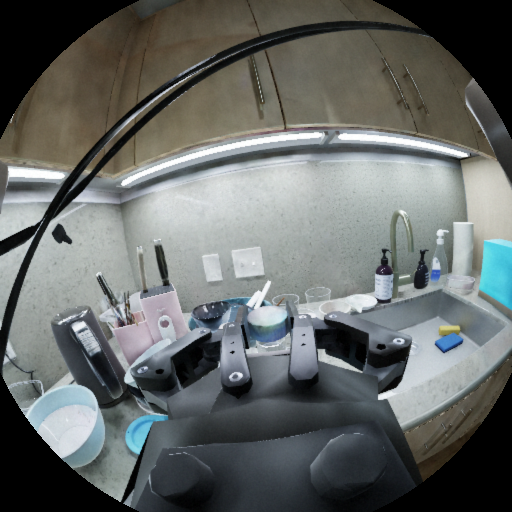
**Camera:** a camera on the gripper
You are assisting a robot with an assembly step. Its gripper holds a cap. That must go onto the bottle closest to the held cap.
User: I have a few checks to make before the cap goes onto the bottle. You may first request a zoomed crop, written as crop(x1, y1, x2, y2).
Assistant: crop(220, 290, 320, 390)
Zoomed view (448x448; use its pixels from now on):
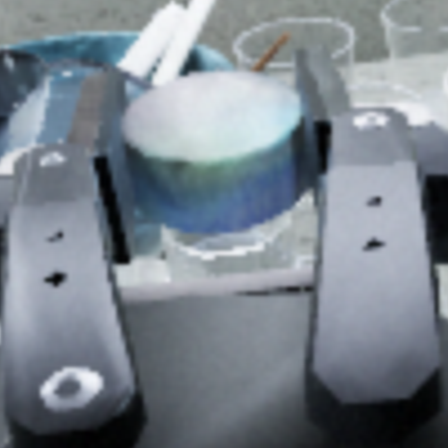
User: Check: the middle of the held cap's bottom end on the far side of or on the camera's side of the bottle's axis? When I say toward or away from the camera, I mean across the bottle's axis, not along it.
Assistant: Camera's side
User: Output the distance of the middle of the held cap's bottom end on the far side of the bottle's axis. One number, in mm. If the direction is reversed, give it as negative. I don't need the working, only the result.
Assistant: -15
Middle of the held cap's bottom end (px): [220, 180]
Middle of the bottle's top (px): [225, 218]
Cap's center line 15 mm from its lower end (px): [212, 112]
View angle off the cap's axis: 55 deg
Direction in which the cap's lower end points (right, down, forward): [0.13, 0.97, 0.22]
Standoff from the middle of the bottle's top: 19 mm
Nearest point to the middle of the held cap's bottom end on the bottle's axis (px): [214, 141]
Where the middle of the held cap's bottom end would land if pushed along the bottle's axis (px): [232, 260]
